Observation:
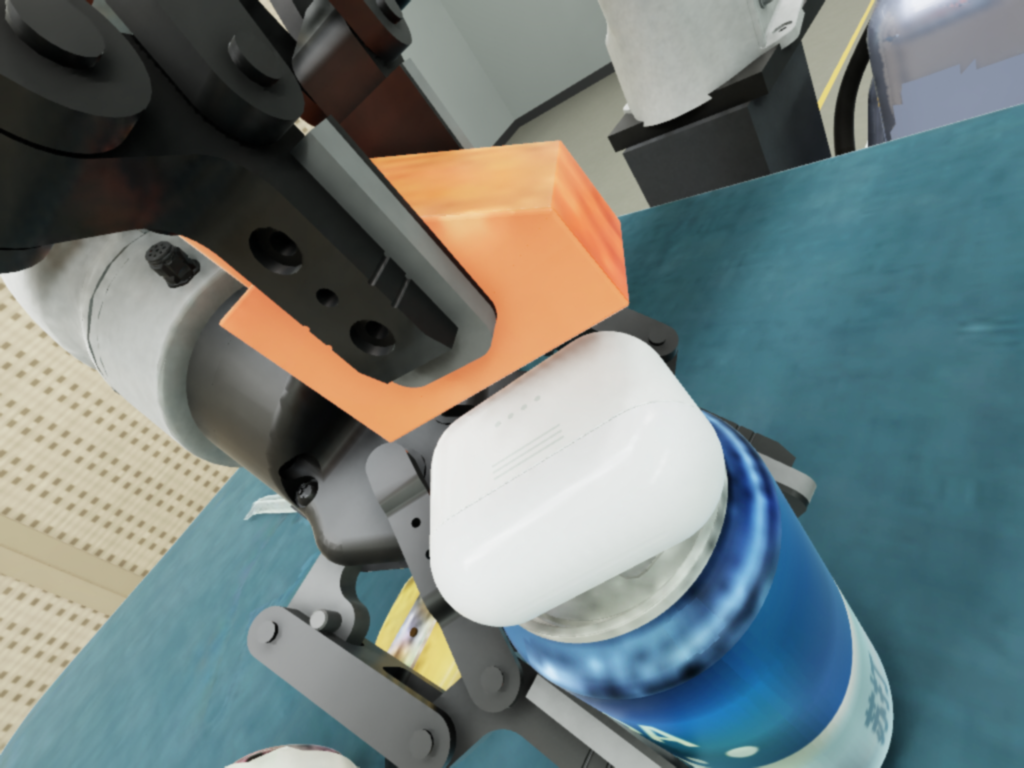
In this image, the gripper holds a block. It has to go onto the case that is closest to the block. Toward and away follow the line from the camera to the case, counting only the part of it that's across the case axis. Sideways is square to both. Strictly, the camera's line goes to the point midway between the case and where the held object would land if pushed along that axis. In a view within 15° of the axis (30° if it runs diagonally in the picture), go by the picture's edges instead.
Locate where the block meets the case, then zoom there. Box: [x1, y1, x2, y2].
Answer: [260, 210, 770, 720]
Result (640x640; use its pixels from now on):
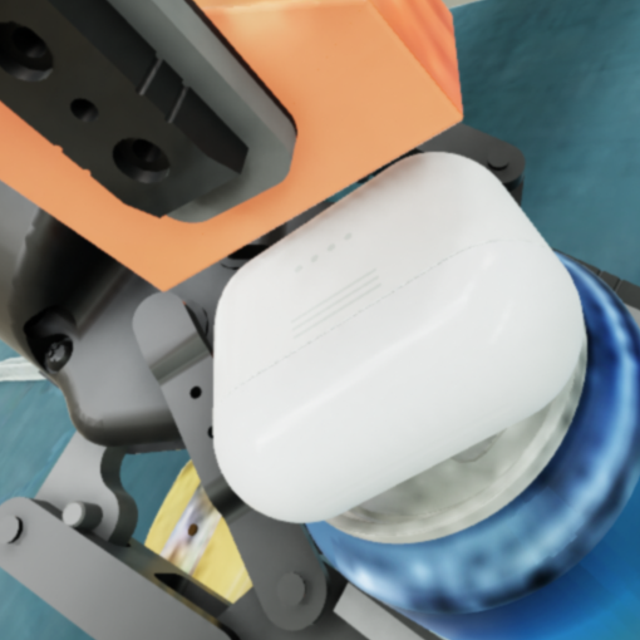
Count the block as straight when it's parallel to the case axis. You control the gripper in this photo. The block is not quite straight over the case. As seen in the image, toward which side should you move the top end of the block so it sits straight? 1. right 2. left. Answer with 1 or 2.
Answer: 1
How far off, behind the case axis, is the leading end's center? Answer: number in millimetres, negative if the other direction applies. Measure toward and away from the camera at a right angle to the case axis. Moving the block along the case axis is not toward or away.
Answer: 24.0
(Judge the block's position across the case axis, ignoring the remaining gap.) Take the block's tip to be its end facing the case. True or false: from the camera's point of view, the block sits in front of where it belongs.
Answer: False
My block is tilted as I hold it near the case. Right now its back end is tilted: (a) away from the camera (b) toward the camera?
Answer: a
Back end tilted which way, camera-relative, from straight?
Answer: Away from the camera.
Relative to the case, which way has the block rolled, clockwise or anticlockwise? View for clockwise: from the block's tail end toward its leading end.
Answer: clockwise
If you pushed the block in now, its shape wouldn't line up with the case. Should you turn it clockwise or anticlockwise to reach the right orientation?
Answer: Turn it anticlockwise.
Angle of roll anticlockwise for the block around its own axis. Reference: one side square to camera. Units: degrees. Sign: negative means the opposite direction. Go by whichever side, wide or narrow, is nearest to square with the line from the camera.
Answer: -33
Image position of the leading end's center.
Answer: [300, 162]
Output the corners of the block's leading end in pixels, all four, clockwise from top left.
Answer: [204, 186], [453, 15], [465, 120], [163, 294]
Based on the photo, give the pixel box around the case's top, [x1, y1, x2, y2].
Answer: [213, 138, 509, 454]
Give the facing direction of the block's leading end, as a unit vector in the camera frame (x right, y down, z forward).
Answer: [0.66, 0.59, 0.47]
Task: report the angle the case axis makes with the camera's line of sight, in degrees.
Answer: 54 degrees
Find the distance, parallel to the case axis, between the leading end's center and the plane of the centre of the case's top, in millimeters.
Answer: 4.2 mm
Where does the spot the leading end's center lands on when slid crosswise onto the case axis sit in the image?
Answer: [311, 261]
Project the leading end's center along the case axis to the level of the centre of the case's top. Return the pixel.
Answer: [315, 178]
